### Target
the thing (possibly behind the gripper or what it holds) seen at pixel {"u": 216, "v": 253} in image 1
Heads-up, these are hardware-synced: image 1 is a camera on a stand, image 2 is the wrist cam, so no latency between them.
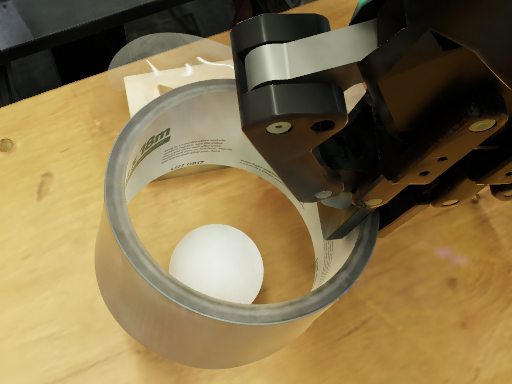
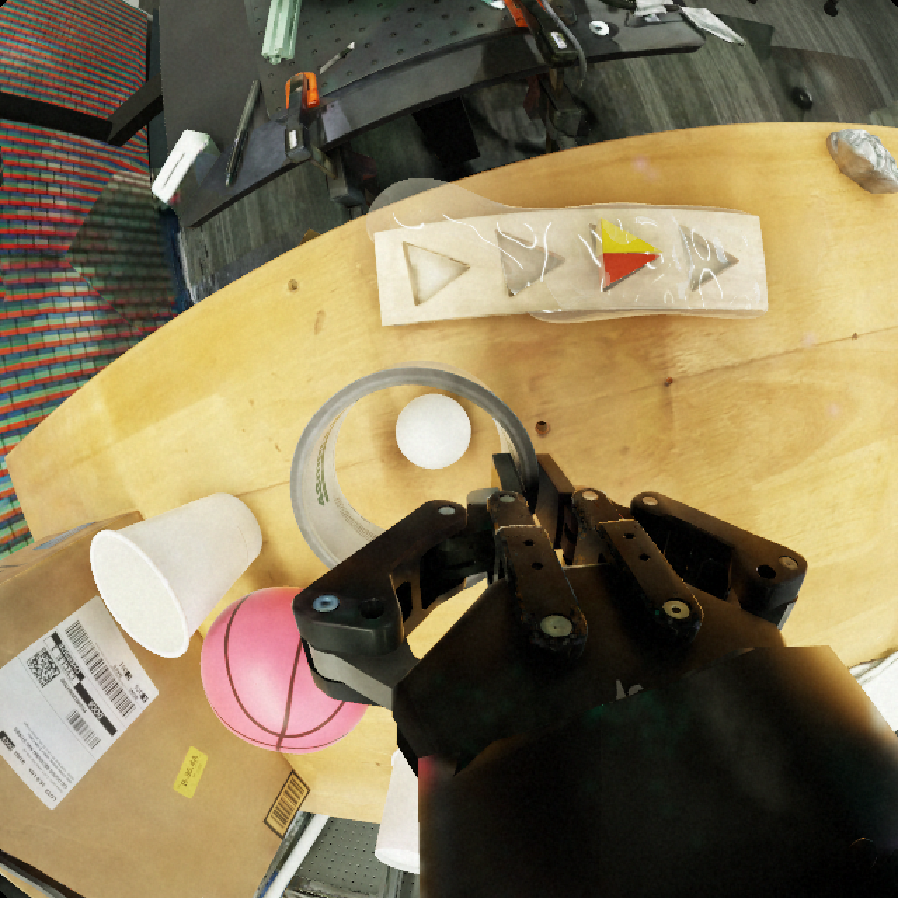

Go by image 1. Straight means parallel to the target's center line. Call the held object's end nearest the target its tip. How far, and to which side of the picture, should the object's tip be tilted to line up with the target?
12° to the right
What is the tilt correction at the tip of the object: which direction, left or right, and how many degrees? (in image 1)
Right, 12°
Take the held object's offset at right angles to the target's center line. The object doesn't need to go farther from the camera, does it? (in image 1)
Yes, it does.
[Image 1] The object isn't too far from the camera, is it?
No, it isn't.
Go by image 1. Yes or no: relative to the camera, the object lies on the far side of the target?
No
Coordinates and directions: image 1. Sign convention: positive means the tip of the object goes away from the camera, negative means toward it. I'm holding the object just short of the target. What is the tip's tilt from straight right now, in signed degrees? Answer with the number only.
-3
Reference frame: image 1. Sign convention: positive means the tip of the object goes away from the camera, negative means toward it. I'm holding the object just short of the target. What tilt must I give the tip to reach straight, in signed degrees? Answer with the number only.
3
